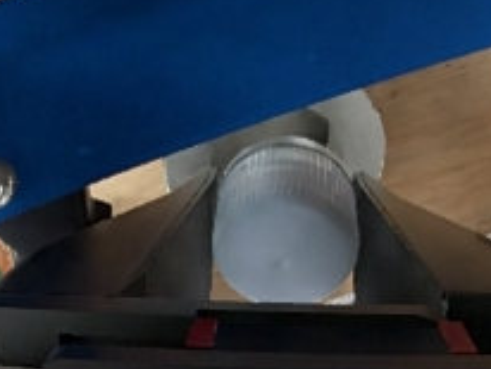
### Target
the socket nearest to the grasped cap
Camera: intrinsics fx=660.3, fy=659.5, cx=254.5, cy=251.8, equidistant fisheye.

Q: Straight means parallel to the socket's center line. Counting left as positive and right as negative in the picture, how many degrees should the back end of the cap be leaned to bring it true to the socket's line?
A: -11.8°

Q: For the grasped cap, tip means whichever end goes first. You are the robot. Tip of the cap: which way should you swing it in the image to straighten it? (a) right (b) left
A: b

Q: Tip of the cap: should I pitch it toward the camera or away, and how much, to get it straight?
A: Toward, 5.0°

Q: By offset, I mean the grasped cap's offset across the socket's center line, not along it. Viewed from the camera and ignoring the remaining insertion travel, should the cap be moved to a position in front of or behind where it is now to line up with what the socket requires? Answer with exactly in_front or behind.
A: in_front

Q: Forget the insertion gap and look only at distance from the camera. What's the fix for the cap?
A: Move it toward the camera.

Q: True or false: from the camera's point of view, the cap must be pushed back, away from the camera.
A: False
